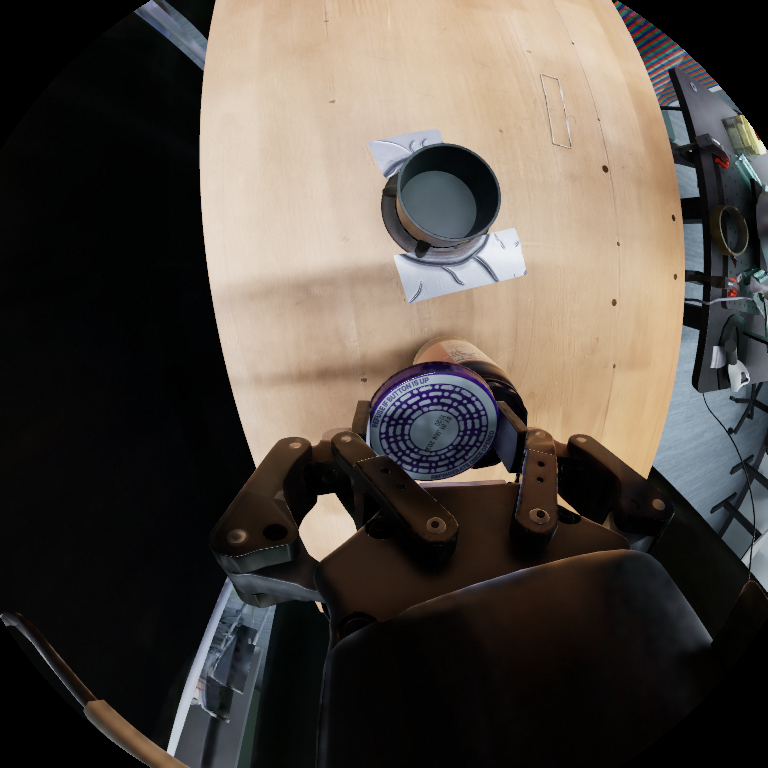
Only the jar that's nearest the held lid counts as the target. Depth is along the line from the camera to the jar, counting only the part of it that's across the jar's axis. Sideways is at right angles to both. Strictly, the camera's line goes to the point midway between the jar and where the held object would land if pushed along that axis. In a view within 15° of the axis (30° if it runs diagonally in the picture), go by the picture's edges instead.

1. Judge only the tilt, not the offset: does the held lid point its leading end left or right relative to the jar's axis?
Right
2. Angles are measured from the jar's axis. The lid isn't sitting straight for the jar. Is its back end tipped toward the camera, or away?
Away
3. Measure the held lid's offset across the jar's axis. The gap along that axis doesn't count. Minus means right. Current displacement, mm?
25 mm
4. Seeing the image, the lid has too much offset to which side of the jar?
The left
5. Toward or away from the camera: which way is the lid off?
Toward the camera
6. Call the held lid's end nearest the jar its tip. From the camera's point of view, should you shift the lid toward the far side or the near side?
The far side
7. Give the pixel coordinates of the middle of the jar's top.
(485, 430)
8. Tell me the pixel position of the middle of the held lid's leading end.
(432, 422)
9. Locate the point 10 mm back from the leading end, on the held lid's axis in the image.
(435, 433)
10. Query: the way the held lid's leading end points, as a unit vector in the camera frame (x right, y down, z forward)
[0.00, -0.45, 0.89]
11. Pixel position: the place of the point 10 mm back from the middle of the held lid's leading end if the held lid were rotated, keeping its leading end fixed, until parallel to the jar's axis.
(435, 431)
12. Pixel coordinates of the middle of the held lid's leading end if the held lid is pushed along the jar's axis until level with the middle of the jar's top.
(425, 402)
